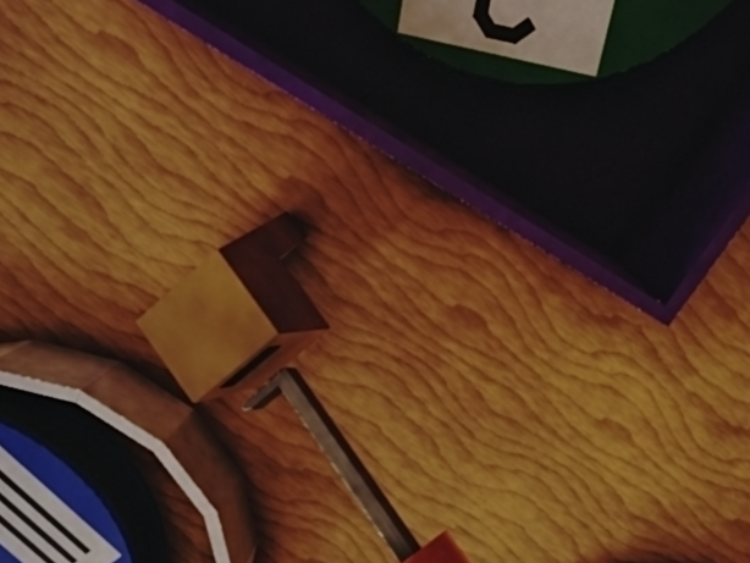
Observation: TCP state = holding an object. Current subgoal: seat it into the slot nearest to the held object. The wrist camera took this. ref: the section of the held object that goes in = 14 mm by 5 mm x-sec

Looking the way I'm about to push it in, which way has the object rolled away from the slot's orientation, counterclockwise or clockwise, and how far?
Clockwise, 3°.
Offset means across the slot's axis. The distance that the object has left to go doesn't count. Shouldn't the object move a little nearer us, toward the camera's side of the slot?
Yes
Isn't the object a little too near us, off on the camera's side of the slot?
No
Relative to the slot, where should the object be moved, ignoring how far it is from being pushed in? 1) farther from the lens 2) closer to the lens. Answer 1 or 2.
2
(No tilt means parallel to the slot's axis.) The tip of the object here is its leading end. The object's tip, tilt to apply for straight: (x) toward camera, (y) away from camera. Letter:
x
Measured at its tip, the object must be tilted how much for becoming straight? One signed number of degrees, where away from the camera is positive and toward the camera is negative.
-8°
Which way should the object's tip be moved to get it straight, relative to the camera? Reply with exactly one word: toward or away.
toward
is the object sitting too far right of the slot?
yes
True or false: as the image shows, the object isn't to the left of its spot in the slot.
True
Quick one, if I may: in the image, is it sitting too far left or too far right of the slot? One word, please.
right
